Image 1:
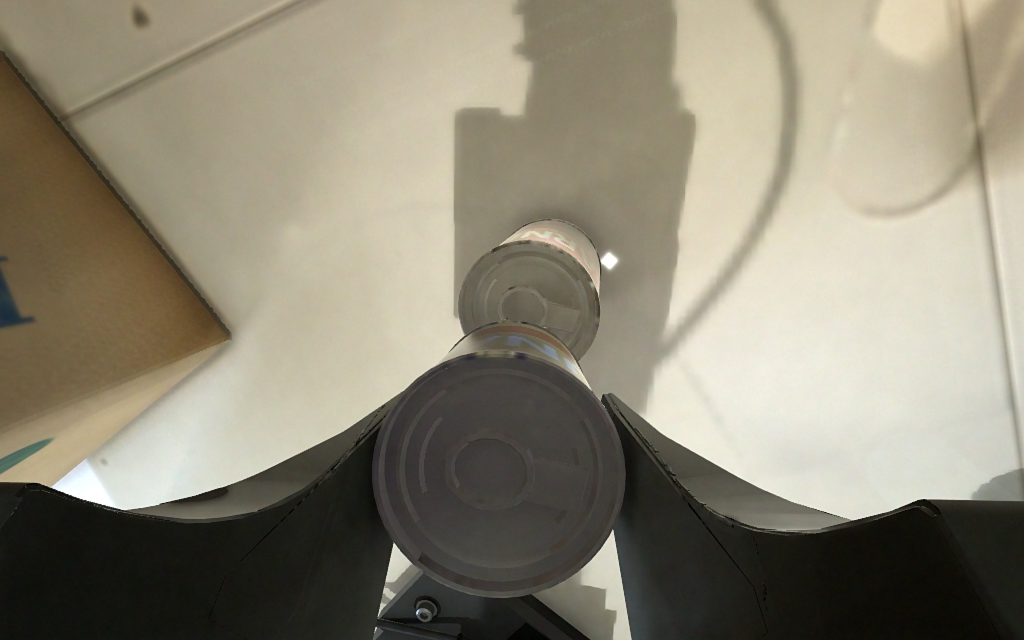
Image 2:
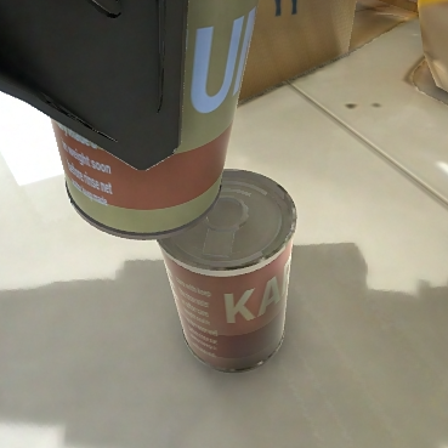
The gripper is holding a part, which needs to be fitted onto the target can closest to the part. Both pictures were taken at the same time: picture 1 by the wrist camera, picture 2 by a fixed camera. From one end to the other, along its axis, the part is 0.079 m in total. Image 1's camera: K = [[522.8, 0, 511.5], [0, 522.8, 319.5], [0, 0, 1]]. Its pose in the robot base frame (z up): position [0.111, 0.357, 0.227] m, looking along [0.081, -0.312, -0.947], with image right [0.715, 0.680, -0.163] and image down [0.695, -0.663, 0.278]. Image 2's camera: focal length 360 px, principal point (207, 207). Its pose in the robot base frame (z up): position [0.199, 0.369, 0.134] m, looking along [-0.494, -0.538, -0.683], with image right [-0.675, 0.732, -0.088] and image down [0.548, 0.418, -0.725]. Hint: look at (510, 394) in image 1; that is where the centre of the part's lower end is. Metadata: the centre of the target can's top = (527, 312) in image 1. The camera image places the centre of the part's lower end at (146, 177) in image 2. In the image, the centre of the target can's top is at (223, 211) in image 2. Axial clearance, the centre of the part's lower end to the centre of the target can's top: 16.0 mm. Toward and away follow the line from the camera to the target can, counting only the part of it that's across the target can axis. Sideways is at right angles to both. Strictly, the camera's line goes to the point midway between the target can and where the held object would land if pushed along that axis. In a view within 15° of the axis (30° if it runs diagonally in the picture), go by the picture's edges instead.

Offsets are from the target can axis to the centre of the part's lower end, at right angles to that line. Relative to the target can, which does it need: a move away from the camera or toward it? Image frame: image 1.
toward
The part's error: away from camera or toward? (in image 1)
Away from the camera.
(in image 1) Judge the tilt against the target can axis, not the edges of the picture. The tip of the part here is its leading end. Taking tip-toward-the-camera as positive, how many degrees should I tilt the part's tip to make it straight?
14 degrees
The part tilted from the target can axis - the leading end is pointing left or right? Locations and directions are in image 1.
left
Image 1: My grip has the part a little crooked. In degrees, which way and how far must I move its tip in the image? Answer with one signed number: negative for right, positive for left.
-2°
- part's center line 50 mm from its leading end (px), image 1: (505, 435)
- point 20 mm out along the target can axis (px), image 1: (519, 327)
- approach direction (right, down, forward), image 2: [0.09, 0.72, 0.68]
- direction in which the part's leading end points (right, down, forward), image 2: [-0.12, 0.63, 0.77]
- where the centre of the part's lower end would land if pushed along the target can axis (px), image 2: (154, 210)
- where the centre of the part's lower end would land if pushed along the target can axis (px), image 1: (517, 377)
